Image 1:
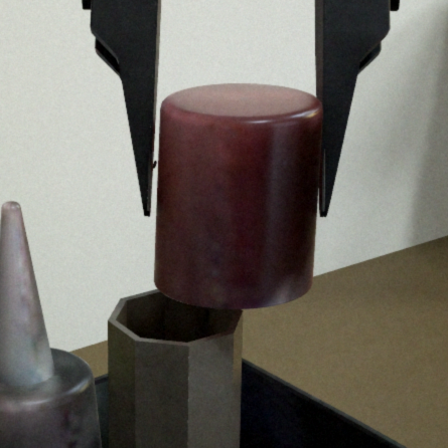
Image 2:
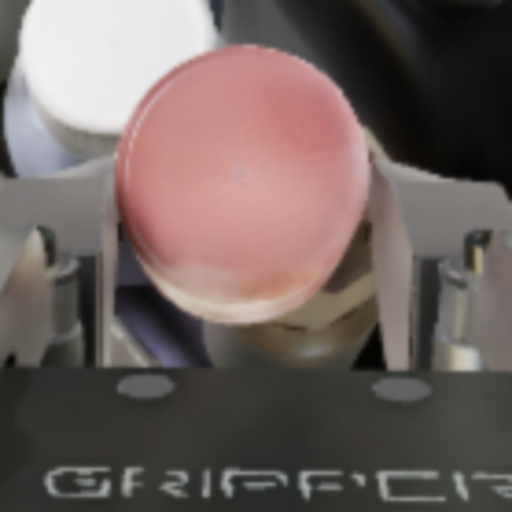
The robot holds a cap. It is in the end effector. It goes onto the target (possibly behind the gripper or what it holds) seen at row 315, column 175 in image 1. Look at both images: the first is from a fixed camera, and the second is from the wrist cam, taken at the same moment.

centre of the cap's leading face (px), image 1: [233, 282]
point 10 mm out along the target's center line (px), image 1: [176, 268]
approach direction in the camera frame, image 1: [0.00, 0.93, 0.36]
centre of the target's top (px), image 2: [316, 201]
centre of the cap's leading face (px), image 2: [240, 210]
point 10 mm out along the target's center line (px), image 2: [321, 185]
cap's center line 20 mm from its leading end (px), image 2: [244, 189]
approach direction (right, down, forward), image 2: [0.02, 0.32, 0.95]
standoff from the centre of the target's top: 6.0 mm
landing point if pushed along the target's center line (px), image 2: [238, 219]
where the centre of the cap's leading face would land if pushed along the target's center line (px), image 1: [232, 310]
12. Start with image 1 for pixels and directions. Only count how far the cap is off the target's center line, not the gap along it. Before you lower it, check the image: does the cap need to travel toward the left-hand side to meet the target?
Yes
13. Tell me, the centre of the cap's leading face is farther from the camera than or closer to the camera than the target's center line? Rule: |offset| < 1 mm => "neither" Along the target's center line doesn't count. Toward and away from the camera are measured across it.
farther
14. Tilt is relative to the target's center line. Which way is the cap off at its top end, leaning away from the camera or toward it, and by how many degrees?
Away from the camera, 5.0°
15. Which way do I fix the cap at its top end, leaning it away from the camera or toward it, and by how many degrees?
Toward the camera, 5.0°
